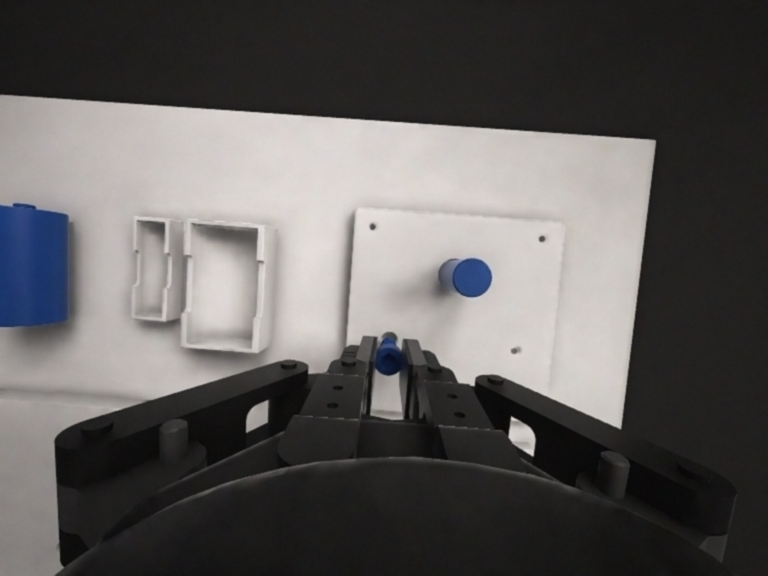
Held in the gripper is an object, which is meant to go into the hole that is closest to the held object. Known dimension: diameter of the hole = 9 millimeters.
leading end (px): (388, 345)
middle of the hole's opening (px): (389, 340)
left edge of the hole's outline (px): (380, 340)
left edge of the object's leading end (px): (380, 345)
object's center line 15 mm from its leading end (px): (388, 353)
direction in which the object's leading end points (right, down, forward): [0.01, -0.09, 1.00]
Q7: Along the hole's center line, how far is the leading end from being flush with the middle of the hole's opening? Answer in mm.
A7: Hard to tell when looking along the axis: about 0 to 19 mm. A look from the side would help.
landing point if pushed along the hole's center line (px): (388, 343)
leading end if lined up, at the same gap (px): (389, 342)
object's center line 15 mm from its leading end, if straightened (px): (388, 352)
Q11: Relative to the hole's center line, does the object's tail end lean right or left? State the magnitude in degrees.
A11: right, 1°
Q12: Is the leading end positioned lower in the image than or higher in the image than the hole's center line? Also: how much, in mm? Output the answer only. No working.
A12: lower, 2 mm
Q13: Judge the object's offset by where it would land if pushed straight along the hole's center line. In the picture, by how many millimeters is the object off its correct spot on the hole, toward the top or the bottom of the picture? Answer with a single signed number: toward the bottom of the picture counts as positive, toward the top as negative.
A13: +2 mm
